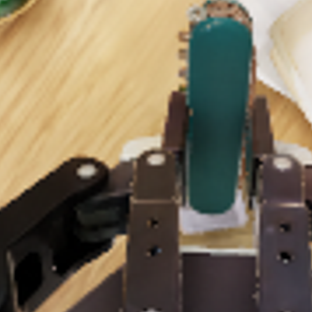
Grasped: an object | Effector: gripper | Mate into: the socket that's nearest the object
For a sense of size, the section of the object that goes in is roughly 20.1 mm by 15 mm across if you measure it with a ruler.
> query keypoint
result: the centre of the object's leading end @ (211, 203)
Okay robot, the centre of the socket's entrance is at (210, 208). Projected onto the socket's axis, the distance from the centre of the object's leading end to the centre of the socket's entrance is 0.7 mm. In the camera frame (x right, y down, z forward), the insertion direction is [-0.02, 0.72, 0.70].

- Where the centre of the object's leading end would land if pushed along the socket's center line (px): (211, 204)
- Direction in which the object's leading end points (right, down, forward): [-0.05, 0.72, 0.70]

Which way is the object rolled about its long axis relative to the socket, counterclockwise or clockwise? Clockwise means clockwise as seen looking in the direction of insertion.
Clockwise

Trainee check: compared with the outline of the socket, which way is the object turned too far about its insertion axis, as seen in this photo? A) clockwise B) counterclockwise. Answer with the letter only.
A

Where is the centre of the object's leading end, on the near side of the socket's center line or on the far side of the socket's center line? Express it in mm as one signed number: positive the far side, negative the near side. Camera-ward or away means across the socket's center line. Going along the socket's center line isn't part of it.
2.0
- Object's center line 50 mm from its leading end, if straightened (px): (211, 112)
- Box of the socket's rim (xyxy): [176, 185, 245, 233]
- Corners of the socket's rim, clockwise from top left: (176, 194), (235, 185), (245, 223), (182, 233)
